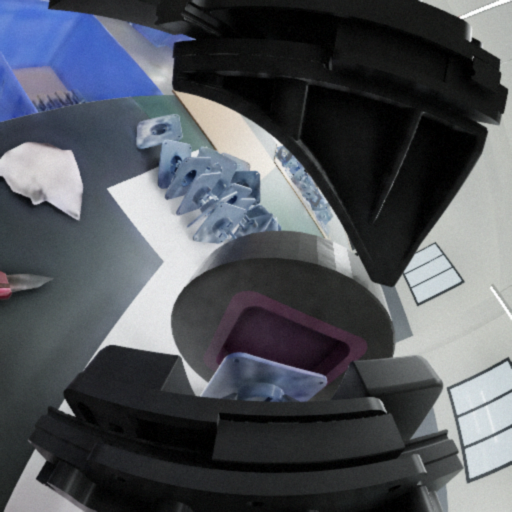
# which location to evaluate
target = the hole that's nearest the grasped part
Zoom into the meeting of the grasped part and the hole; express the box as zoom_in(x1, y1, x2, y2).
zoom_in(160, 242, 430, 512)
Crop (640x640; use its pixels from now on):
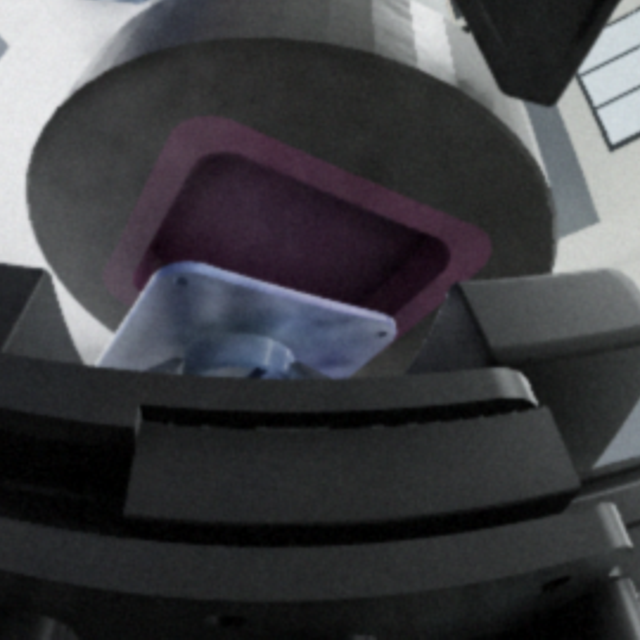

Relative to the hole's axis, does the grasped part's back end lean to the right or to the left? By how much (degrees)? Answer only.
Right, 10.0°

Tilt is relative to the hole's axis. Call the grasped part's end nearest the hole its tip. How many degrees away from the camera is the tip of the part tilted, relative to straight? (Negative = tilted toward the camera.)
1.9°

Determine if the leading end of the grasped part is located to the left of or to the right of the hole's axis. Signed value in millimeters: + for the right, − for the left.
-6.6

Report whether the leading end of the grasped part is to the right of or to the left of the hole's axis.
Left

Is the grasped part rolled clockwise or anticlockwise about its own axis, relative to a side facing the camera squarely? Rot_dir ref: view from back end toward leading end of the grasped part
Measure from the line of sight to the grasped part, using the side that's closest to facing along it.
Clockwise

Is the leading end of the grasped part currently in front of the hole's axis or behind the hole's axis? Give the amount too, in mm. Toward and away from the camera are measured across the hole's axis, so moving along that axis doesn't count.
Behind, 19.7 mm
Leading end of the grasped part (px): (238, 353)
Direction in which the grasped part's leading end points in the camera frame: [0.03, -0.48, 0.88]
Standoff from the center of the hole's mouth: 13.8 mm
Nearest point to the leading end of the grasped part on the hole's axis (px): (271, 320)
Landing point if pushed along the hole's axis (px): (247, 313)
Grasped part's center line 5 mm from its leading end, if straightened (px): (234, 369)
